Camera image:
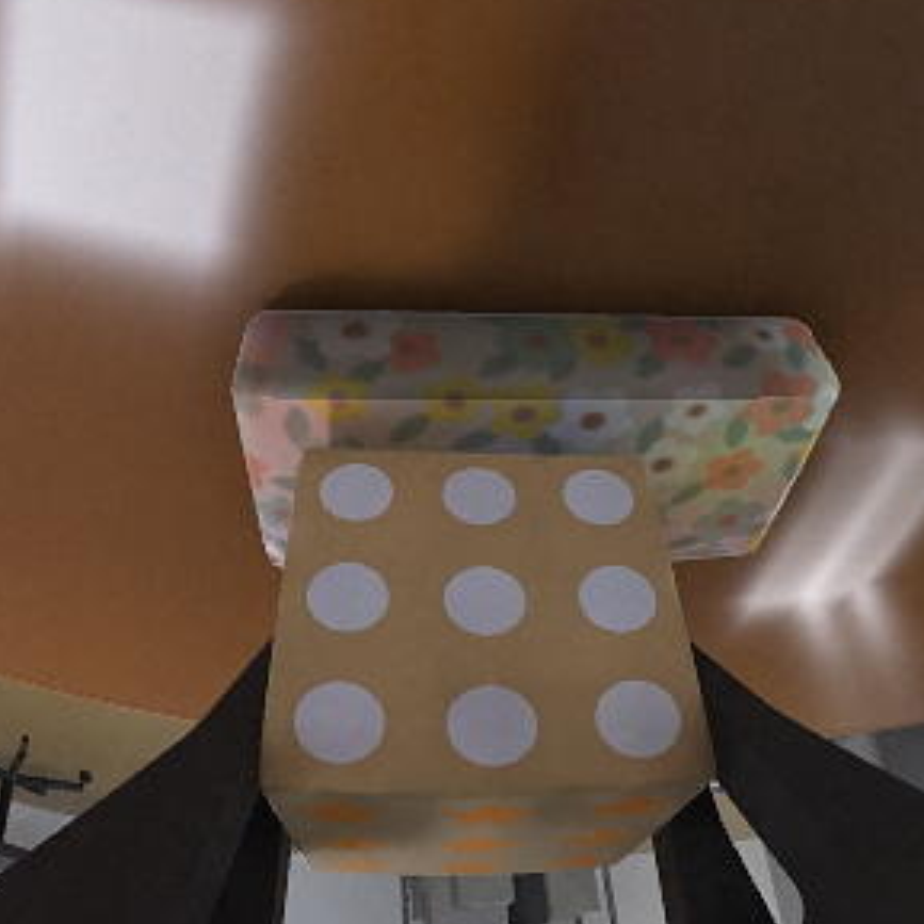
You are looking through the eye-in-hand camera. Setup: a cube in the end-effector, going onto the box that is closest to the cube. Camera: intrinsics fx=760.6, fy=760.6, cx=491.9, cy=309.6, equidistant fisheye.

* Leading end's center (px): (464, 549)
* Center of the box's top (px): (542, 495)
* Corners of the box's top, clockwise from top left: (228, 385), (848, 385), (756, 557), (269, 572)
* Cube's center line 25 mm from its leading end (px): (469, 672)
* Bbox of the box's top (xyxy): [228, 385, 848, 572]
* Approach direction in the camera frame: [-0.09, -0.61, 0.79]
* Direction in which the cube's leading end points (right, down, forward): [-0.05, -0.61, 0.79]
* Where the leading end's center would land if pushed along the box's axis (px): (462, 521)
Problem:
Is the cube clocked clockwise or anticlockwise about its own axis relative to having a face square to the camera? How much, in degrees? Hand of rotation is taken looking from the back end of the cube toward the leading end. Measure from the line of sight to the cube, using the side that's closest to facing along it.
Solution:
5 deg clockwise
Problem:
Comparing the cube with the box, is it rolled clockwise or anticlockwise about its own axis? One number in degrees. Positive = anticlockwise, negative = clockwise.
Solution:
0
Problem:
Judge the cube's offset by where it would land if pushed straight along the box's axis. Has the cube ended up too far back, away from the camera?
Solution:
Yes
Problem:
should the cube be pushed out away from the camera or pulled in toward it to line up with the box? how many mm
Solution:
pulled in toward the camera, 5.3 mm
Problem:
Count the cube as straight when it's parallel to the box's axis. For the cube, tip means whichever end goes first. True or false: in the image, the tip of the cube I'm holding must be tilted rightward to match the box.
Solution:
False
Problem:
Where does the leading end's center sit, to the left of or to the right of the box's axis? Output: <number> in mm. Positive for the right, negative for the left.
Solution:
-15.2
